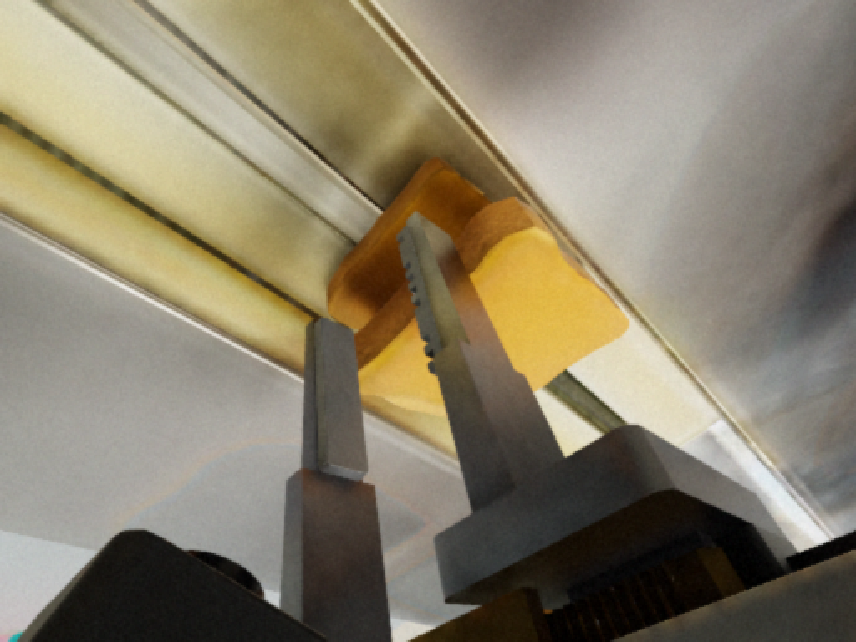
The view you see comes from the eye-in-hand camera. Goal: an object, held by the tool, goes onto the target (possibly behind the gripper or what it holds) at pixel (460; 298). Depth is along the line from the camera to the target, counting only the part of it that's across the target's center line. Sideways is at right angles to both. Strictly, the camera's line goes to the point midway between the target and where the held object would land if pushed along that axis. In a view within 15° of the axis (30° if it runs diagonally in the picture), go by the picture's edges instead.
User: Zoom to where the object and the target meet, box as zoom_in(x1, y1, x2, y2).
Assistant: zoom_in(220, 10, 650, 440)
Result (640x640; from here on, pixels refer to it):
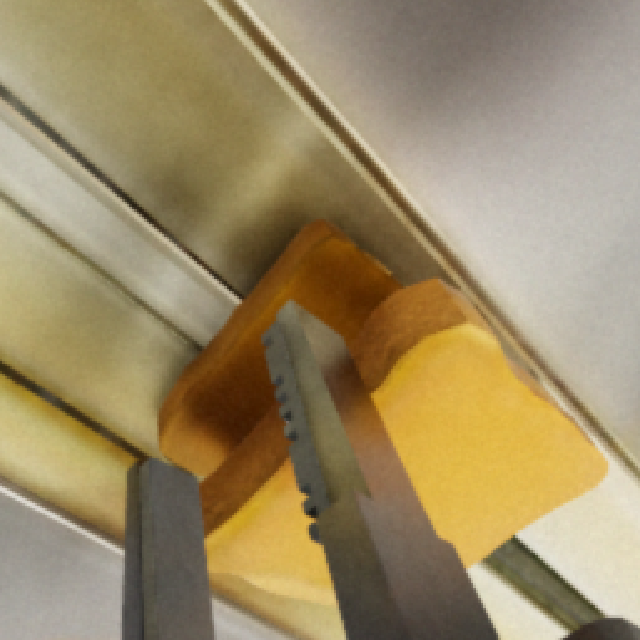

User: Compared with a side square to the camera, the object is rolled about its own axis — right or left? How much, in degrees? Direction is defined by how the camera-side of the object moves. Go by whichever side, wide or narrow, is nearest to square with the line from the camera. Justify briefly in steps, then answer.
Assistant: Across its leading end, its midline runs from (276, 553) to (527, 365)
Square to the camera, that would run from (252, 540) to (538, 389)
So it's rolled about 18° left
So: Left, 18 degrees

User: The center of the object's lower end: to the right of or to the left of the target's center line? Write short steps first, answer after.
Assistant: Leading end at (392, 466), target at (356, 429)
Gap along the axis ≈ 19.7 mm
Pushed straight on, it lands at (368, 421)
Its miss has a component of 14.1 px right
Scale that way ≈ 3.94 px/mm
Offset = 14.1 / 3.94 = 3.6 mm
So: Right

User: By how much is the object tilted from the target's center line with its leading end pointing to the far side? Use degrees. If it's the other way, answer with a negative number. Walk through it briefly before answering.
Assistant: If it were straight, the object would be seen about 41° from end-on
It's seen about 60° from end-on
Its tail end leans 60 - 41 = 19° to the far side, so its leading end points to the near side
So: -19

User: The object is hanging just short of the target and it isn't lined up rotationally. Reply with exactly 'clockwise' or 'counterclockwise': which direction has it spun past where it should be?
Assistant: clockwise

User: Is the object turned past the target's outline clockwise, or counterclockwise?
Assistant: clockwise

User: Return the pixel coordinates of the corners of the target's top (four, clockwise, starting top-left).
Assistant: (328, 221), (548, 411), (376, 572), (142, 449)

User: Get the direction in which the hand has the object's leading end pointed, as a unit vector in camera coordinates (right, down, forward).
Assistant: [-0.34, -0.76, 0.55]

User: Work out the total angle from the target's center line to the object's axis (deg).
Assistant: 19 degrees
